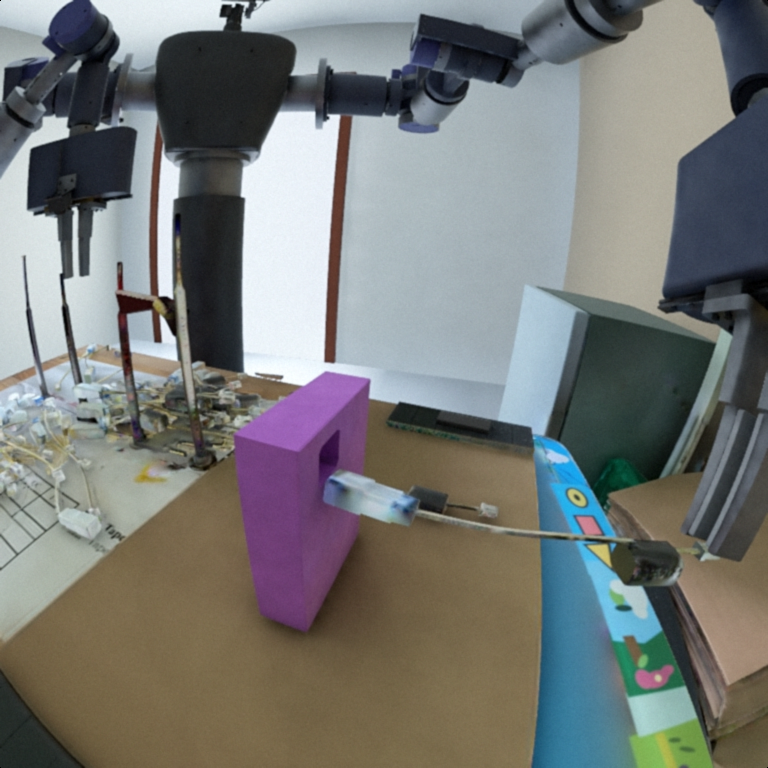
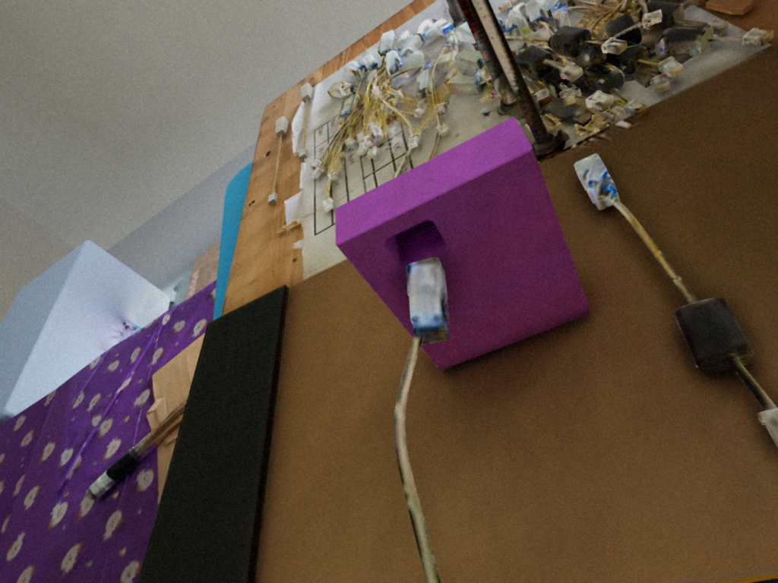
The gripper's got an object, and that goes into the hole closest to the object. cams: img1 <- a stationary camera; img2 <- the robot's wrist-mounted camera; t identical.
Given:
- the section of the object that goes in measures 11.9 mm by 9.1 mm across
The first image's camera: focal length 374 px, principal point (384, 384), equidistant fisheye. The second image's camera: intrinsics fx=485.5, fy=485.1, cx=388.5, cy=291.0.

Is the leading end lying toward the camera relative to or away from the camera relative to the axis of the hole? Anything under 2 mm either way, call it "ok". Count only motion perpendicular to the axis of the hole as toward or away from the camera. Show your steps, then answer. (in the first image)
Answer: The first image: leading end at (331, 484), hole at (329, 457)
The second image: leading end at (425, 267), hole at (416, 245)
Let g be the gap along the axis, d the offset away from the first image's camera, and s the offset downward in the first image
s ≈ 8.6 mm
In the first image it looks 2.5 mm out along the axis: 0.95 g + 0.31 d - 0.01 s = 2.5
In the second image it looks 1.6 mm across the axis (right is positive): 0.96 d - 0.3 s = 1.6
Solving: g = 1.3 mm, d = 4.4 mm
=> away
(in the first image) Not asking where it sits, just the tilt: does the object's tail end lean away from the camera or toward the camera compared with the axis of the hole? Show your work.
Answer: If it were straight, the object would be seen about 73° from end-on
It's seen about 71° from end-on
Its tail end leans 73 - 71 = 2° toward the camera, so its leading end points away from the camera
=> toward
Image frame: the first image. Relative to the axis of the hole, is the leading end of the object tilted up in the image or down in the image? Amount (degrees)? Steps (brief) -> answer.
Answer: Leading end at (331, 484)
50 mm back along its center line: (479, 527)
If it were straight, that would be at (481, 517)
The difference has a component of 10.5 px down in the image
At about 3.15 px/mm, that's 10.5 / 3.15 = 3.3 mm
Its tail end leans asin(3.3 / 50) = 4° that way, so its leading end points up in the image
=> up, 4°
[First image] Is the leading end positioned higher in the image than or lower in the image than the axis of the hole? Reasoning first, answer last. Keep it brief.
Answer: Leading end at (331, 484), hole at (329, 457)
Gap along the axis ≈ 1.3 mm
Pushed straight in, it lands at (327, 483)
Its miss has a component of 25.9 px down in the image
Scale that way ≈ 3.01 px/mm
Offset = 25.9 / 3.01 = 8.6 mm
=> lower
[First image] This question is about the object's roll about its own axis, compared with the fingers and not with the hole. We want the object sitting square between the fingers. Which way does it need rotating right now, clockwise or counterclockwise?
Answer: It needs rotating clockwise, by 7°.
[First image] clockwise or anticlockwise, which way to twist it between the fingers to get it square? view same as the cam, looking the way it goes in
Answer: clockwise
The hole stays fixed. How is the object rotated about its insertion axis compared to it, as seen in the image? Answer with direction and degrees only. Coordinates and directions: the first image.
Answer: clockwise 7 degrees
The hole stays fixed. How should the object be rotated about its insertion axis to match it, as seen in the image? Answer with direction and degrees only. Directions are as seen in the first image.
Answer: counterclockwise 7 degrees
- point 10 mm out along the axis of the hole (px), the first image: (358, 464)
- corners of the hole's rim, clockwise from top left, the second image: (381, 241), (430, 217), (449, 248), (402, 269)
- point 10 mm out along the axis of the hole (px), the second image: (419, 265)
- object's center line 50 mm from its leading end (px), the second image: (442, 397)
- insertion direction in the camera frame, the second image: [-0.09, -0.70, 0.70]
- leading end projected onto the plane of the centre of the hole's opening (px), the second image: (424, 264)
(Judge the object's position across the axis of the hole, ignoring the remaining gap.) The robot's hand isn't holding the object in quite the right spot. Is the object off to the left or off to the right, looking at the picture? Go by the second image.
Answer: It's off to the right.
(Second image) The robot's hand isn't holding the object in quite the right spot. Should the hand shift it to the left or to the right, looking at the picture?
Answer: It should shift it to the left.
